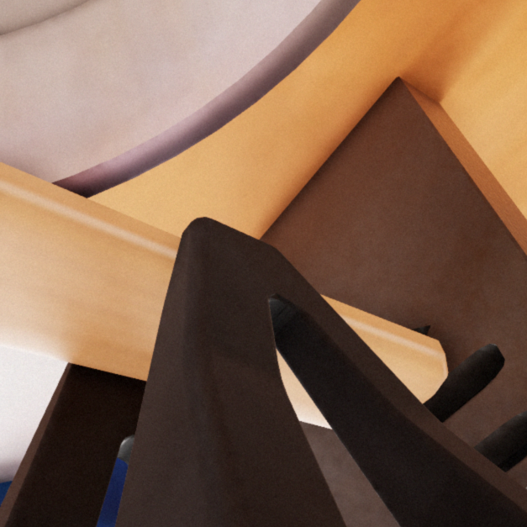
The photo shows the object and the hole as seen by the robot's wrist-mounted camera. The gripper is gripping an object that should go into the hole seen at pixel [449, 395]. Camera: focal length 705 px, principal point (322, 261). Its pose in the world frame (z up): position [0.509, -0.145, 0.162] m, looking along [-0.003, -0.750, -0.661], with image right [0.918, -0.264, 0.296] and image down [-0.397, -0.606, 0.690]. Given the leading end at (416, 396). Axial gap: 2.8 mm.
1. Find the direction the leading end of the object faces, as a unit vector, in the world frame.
[0.51, -0.86, -0.03]

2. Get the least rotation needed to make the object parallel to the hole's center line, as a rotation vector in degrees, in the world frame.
[-2, -1, 3]

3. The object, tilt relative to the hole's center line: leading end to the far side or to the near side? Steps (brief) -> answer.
If it were straight, the object would be seen about 41° from end-on
It's seen about 38° from end-on
Its back end leans 41 - 38 = 3° to the near side, so its leading end points to the far side
So: Far side

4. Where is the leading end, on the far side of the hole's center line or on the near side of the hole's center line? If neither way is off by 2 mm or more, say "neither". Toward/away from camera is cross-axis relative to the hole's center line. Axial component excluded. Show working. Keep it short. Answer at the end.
Leading end at (416, 396), hole at (449, 395)
Gap along the axis ≈ 2.8 mm
Pushed straight in, it lands at (426, 398)
Its miss has a component of 21.6 px to the far side
Scale that way ≈ 4.17 px/mm
Offset = 21.6 / 4.17 = 5.2 mm
So: Far side

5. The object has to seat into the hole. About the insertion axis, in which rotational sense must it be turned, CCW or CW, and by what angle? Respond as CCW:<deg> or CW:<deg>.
CCW:2

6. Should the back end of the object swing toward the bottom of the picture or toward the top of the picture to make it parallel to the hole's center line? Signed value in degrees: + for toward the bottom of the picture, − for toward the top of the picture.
1

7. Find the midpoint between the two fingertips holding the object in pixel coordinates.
(172, 298)

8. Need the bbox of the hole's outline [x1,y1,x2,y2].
[399, 344, 504, 443]

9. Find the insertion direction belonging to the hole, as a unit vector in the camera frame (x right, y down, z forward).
[0.73, 0.28, 0.62]

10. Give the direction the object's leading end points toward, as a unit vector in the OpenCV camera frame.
[0.68, 0.30, 0.67]
